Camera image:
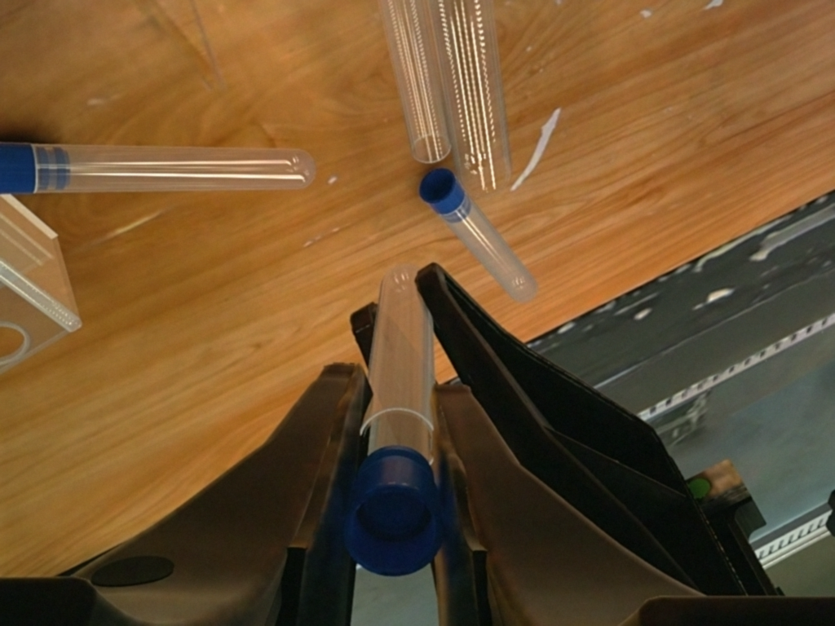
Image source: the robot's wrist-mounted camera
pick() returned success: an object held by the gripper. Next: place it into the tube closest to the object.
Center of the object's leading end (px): (396, 476)
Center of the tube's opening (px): (397, 444)
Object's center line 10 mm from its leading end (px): (394, 507)
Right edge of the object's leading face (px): (434, 478)
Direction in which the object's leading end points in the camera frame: [0.00, -0.25, 0.97]
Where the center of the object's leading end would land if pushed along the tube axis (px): (397, 453)
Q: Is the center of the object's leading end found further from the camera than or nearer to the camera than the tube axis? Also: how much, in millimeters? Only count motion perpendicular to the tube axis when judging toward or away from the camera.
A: Further, 1.6 mm
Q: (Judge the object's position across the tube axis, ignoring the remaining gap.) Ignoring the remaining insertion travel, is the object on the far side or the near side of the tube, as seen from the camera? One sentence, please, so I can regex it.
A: It is on the far side.
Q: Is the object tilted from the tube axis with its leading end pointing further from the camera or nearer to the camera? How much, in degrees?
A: Further, 6.0°
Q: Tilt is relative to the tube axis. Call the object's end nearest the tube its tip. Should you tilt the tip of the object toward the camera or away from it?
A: toward
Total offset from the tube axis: 1.6 mm
